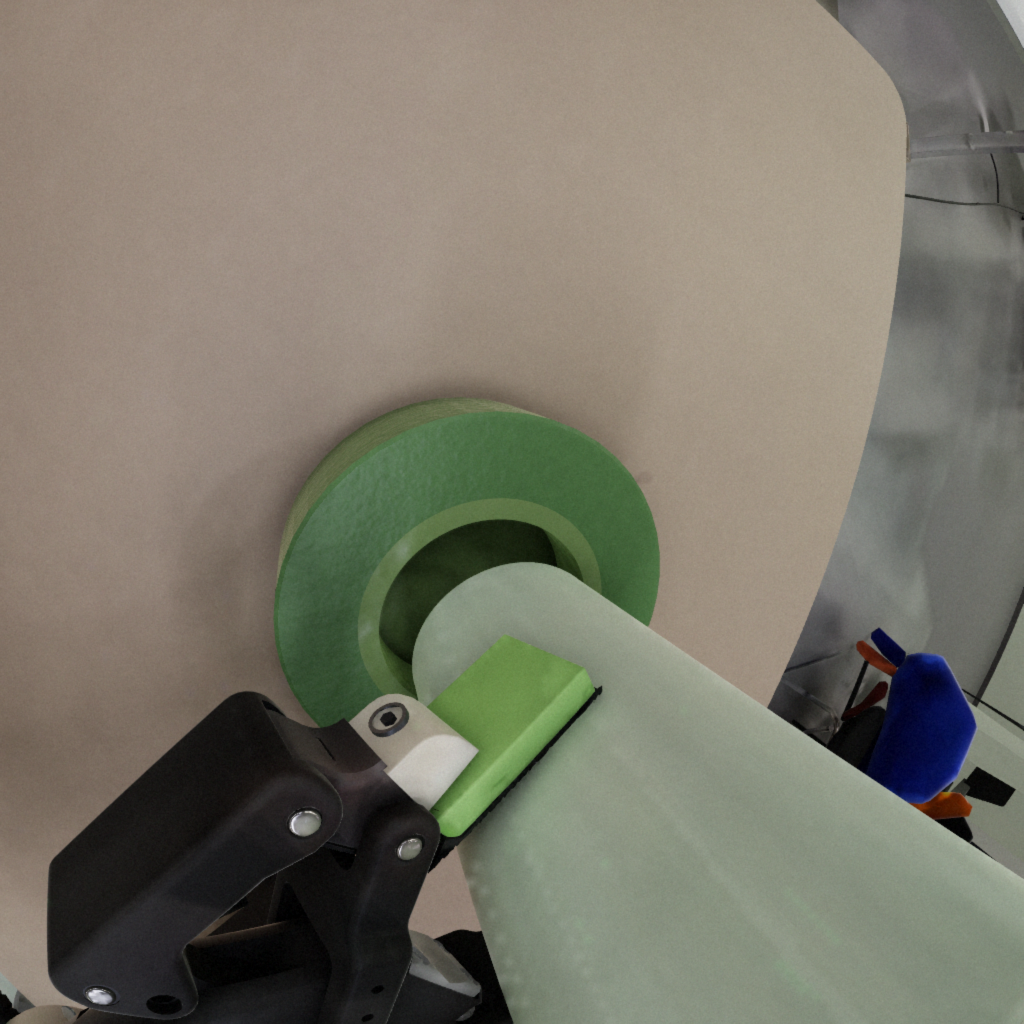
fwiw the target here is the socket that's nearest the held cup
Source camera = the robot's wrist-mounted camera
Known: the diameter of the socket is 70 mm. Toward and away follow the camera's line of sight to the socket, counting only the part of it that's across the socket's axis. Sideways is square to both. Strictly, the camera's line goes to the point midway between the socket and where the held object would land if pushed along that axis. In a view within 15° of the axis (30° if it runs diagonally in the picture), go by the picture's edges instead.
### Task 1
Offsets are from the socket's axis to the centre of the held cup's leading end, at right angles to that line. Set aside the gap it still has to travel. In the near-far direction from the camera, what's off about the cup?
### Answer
It's too far from the camera.

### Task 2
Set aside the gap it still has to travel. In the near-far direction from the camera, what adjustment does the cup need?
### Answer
Move it nearer the camera.

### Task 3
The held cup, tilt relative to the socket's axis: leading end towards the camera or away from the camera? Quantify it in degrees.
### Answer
1° away

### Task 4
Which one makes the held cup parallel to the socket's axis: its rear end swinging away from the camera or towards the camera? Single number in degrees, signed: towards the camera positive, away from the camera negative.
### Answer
-1
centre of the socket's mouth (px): (488, 623)
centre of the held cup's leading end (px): (508, 651)
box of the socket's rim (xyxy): [379, 519, 585, 708]
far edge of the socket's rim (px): (532, 687)
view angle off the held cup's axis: 39°
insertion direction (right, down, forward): [-0.36, -0.31, 0.88]
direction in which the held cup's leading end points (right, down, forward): [-0.35, -0.30, 0.89]
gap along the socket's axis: 1.7 mm
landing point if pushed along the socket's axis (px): (507, 648)
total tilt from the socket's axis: 1°
